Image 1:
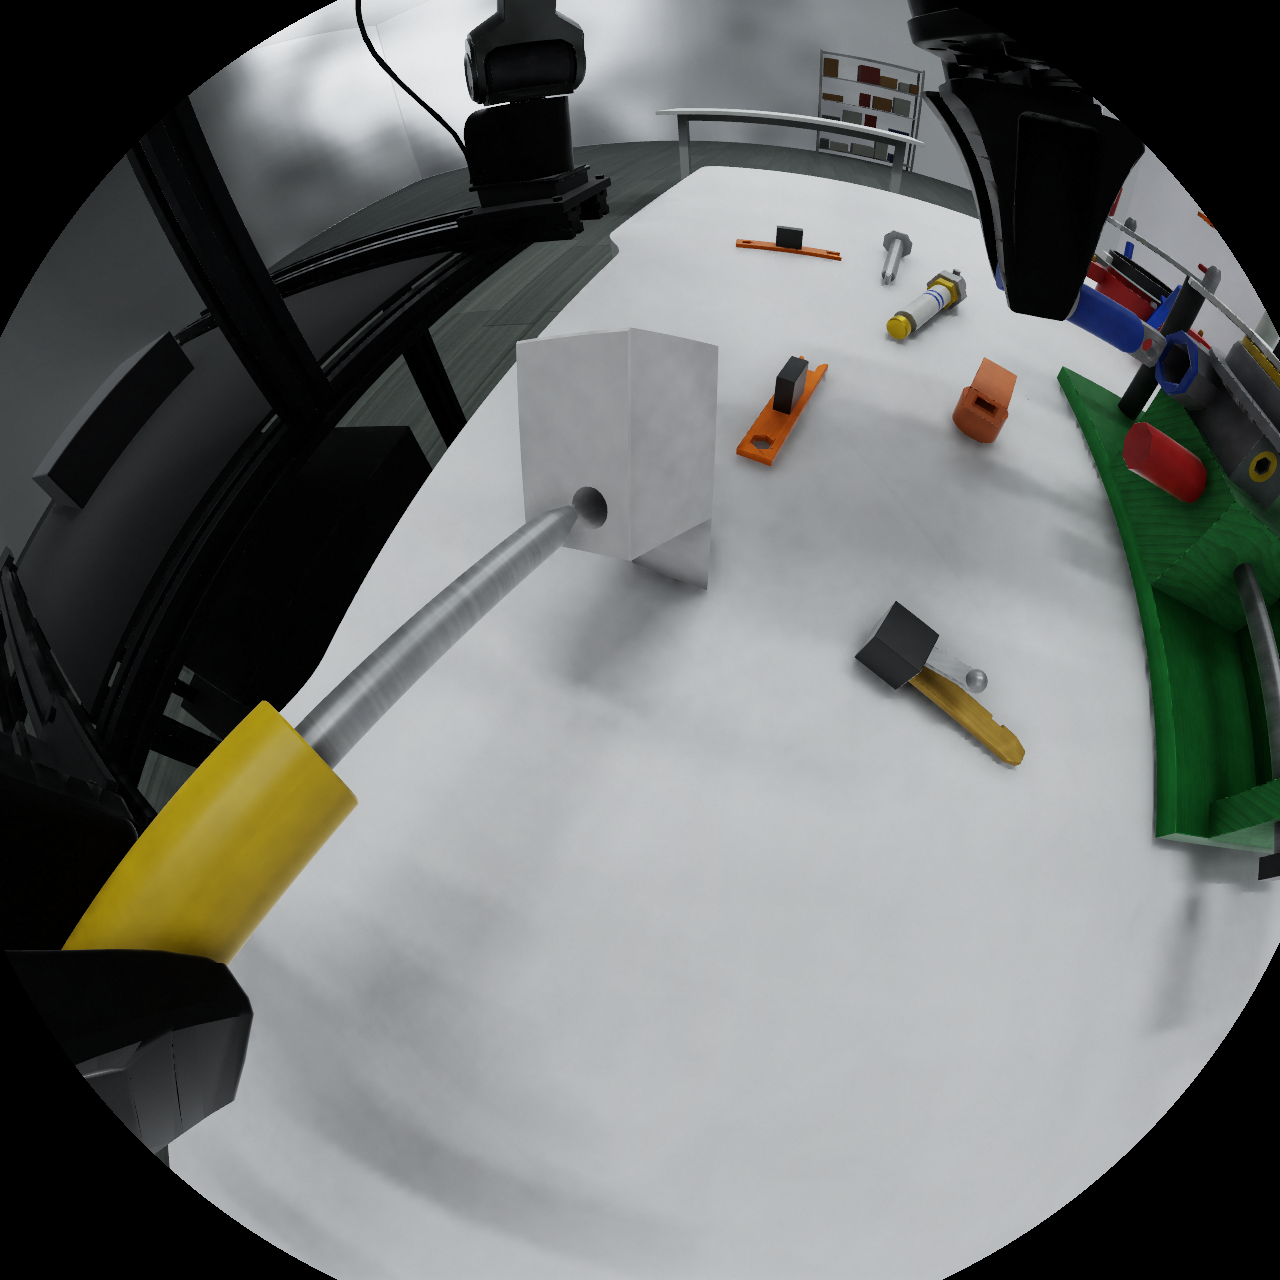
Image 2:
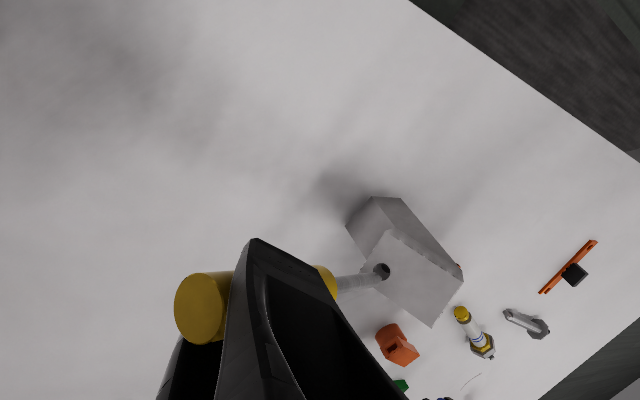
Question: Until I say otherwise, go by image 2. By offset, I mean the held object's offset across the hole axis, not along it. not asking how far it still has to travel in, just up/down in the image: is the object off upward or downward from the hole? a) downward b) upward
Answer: a

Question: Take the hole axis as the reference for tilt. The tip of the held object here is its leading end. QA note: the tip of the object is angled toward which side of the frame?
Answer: Right

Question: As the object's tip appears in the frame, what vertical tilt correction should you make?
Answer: Tip tilted up
